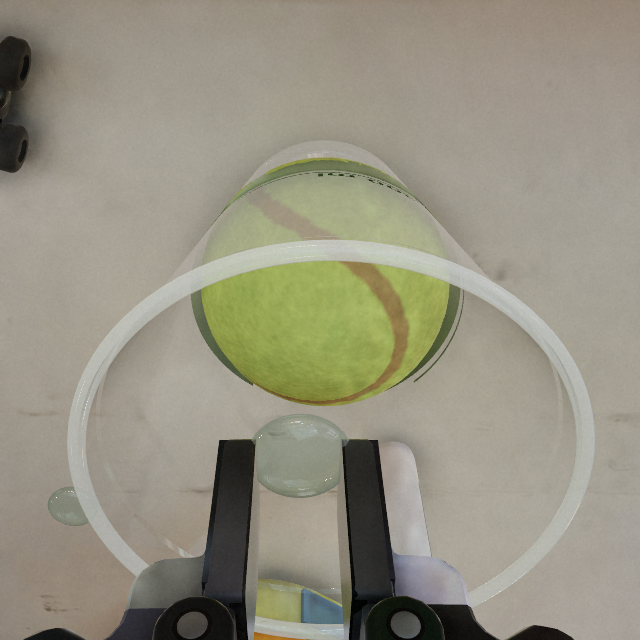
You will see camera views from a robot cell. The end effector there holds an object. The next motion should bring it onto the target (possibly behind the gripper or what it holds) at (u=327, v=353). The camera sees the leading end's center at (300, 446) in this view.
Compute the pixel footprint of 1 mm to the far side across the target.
3.6
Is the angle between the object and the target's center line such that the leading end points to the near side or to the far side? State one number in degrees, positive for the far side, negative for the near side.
-1.5
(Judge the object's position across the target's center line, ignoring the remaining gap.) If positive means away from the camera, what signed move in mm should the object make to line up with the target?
-5.2 mm
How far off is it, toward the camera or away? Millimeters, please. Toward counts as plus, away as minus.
-5.2 mm
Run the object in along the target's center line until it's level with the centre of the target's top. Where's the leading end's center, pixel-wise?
(301, 371)
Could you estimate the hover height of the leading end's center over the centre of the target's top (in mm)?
25.4
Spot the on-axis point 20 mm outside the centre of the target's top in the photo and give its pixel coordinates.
(329, 409)
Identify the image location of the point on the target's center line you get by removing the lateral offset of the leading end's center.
(329, 426)
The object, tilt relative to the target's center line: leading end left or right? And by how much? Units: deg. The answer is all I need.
0.7° left
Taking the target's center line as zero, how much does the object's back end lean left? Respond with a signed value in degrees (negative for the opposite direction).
-0.7
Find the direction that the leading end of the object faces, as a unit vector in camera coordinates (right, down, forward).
[-0.02, -0.56, 0.83]
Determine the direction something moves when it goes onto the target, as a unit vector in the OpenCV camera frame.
[-0.01, -0.54, 0.84]
